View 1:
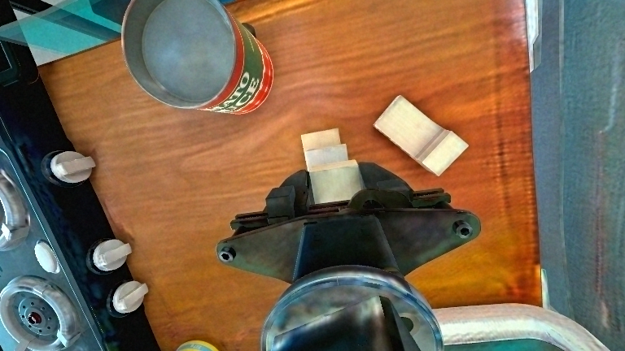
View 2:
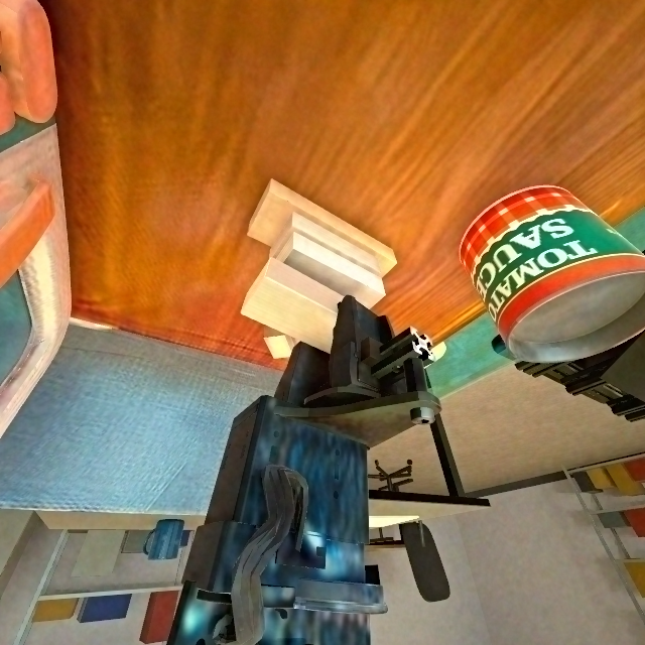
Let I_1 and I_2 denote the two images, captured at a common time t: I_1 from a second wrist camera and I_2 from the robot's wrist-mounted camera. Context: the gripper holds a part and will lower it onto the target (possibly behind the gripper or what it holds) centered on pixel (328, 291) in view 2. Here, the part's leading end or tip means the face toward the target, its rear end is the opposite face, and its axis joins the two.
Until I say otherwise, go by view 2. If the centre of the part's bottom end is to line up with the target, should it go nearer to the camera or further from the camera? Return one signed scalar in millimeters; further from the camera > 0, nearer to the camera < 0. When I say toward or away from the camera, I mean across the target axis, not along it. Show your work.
View 2: leading end at (310, 302), target at (328, 291)
View 1: leading end at (339, 205), target at (331, 189)
Let g be the gap along the axis, d the offset away from view 2's camera, and s the offset to the right in view 2
s ≈ -9.9 mm
In view 2 it looks 5.4 mm out along the axis: 0.69 g + 0.72 d + 0.03 s = 5.4
In view 1 it looks 9.3 mm out along the axis: 0.26 g - 0.79 d - 0.56 s = 9.3
Solving: g = 9.8 mm, d = -1.5 mm
Answer: 1.5
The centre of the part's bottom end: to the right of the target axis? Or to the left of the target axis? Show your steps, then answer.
Leading end at (310, 302), target at (328, 291)
Gap along the axis ≈ 9.8 mm
Pushed straight on, it lands at (310, 290)
Its miss has a component of 17.8 px to the left
Scale that way ≈ 1.8 px/mm
Offset = 17.8 / 1.8 = 9.9 mm
Answer: left
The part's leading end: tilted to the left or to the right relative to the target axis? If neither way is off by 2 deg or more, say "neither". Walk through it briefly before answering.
Leading end at (310, 302)
10 mm back along its center line: (308, 316)
If it were straight, that would be at (310, 316)
The difference has a component of 2.2 px to the left
At about 1.96 px/mm, that's 2.2 / 1.96 = 1.1 mm
Its rear end leans asin(1.1 / 10) = 6° that way, so its leading end points to the right
Answer: right
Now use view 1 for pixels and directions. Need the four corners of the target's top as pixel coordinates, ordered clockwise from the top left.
(304, 151), (346, 144), (358, 227), (318, 231)
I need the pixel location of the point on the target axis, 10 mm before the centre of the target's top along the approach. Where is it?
(331, 193)
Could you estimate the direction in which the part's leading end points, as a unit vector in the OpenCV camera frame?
[0.06, -0.29, 0.95]
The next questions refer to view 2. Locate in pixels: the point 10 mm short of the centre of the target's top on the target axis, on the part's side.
(329, 304)
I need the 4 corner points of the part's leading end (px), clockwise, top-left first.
(271, 255), (373, 311), (340, 338), (246, 293)
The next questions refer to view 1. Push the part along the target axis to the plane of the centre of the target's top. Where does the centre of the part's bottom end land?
(339, 200)
